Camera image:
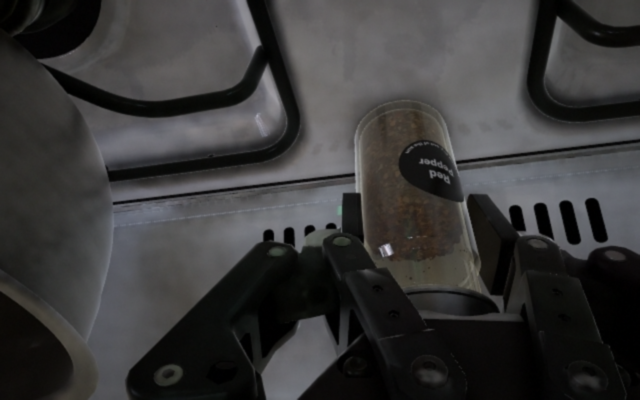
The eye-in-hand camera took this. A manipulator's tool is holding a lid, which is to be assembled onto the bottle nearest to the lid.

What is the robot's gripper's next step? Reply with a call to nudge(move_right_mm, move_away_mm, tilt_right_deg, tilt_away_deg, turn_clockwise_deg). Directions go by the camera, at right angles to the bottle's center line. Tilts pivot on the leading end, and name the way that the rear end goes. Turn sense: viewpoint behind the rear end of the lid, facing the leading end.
nudge(-0.2, 1.8, 0, 0, 0)
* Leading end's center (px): (425, 319)
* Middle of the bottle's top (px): (423, 312)
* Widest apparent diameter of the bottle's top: 119 px
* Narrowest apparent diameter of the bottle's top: 55 px
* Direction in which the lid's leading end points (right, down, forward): [0.04, -0.75, 0.66]
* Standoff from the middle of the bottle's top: 3.5 mm
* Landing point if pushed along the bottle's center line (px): (423, 309)
